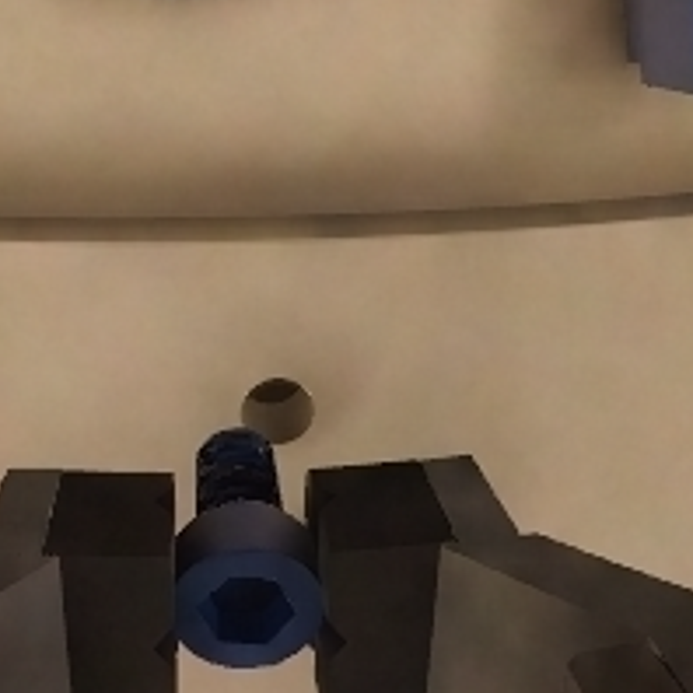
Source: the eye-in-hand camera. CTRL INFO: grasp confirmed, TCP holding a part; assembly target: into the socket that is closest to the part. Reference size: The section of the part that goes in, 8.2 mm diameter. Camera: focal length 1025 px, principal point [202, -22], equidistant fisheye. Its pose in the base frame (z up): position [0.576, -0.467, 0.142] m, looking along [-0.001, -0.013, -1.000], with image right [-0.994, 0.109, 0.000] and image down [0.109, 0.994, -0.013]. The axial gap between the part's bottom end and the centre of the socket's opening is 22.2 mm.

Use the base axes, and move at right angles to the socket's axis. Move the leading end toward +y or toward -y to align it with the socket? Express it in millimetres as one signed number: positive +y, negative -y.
5
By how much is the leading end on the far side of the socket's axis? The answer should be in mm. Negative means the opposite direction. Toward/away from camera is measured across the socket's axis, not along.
-5
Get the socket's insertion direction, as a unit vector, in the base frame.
[0.00, 0.00, -1.00]
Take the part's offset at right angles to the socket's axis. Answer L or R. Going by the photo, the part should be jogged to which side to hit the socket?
R
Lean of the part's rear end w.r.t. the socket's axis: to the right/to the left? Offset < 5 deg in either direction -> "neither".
neither
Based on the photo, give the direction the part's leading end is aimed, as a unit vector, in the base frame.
[0.00, -0.01, -1.00]
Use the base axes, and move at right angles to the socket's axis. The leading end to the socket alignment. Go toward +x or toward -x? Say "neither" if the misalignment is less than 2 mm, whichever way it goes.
-x
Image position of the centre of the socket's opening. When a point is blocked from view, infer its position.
[277, 412]
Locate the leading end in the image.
[235, 460]
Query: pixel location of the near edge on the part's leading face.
[230, 425]
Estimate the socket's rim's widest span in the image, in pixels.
72 px
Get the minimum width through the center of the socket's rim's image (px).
64 px
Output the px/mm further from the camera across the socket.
7.1
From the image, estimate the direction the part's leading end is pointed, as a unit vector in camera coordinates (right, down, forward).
[0.00, 0.00, 1.00]
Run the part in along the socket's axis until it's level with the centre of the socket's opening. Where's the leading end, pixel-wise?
[230, 383]
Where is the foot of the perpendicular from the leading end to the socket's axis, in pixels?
[291, 493]
